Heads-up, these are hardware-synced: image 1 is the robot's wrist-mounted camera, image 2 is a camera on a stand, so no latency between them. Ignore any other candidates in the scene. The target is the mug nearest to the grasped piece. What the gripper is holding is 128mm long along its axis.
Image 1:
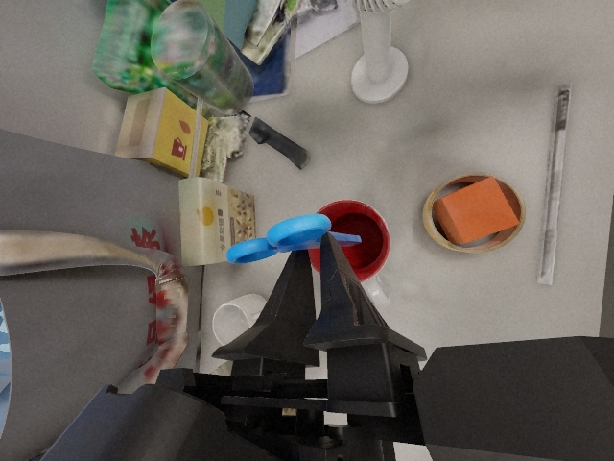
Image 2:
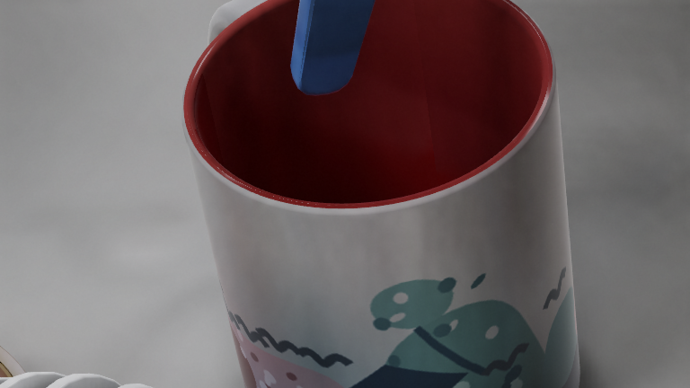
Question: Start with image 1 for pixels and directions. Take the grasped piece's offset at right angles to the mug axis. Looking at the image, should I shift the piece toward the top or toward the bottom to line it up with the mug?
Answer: Shift it toward the bottom of the image.
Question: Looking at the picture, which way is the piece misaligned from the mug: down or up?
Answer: Up
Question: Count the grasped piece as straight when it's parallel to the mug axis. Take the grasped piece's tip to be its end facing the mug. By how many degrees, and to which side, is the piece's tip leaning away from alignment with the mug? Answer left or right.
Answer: 17 degrees, right
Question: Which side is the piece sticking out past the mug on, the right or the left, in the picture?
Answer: right
